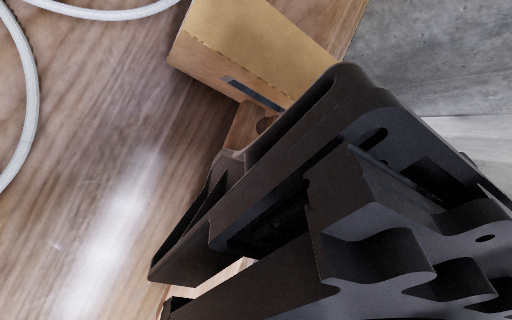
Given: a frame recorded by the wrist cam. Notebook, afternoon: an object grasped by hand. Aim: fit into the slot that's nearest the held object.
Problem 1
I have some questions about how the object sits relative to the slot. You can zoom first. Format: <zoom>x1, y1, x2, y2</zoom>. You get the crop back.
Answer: <zoom>180, 40, 310, 170</zoom>
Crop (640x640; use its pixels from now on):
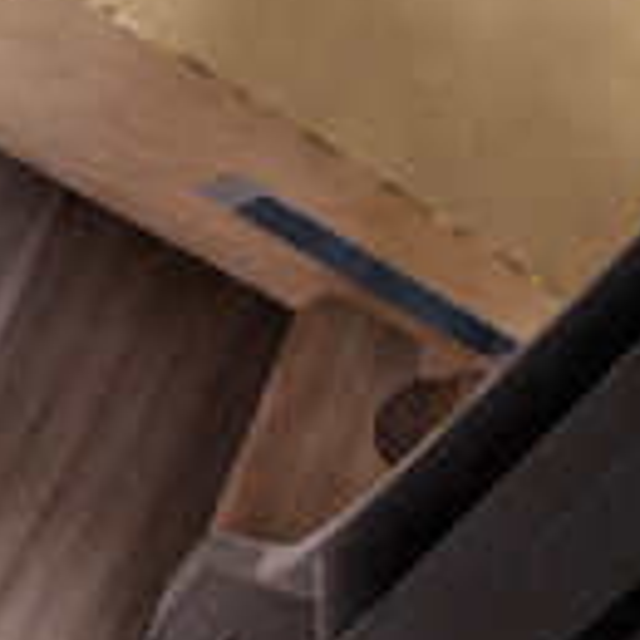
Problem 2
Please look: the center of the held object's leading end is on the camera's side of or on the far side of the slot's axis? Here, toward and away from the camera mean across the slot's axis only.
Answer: Far side
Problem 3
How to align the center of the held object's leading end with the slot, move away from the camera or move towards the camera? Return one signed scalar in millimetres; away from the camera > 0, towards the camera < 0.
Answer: -18
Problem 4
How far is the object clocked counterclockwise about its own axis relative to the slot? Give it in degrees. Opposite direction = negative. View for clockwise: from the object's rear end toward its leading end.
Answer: 8
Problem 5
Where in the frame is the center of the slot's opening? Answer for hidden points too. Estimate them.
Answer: (384, 282)
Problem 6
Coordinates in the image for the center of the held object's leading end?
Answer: (433, 358)
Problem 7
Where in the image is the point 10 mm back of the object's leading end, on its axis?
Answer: (407, 423)
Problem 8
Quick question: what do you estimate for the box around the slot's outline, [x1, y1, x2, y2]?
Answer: [229, 194, 532, 354]
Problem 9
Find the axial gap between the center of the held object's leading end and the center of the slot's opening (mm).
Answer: 2
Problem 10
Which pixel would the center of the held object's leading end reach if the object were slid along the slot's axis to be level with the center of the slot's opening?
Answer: (438, 344)
